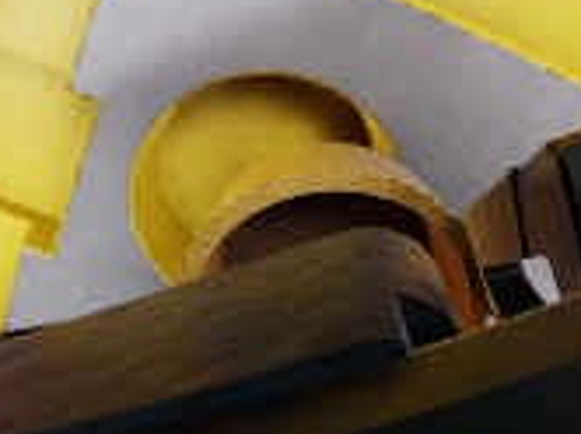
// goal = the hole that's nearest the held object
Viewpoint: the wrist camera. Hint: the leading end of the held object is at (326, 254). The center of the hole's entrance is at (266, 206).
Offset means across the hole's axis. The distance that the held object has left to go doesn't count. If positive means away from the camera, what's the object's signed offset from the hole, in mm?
+9 mm
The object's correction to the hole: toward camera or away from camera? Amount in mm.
Toward camera, 9 mm.
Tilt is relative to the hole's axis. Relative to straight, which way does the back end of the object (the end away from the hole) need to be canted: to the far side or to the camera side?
Far side
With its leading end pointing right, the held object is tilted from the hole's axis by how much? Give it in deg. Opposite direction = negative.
+1.1
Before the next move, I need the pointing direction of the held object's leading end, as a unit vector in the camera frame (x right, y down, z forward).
[-0.04, -0.36, 0.93]
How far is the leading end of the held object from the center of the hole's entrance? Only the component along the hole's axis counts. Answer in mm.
6 mm
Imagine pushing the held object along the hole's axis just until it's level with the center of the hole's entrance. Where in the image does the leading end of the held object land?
(324, 240)
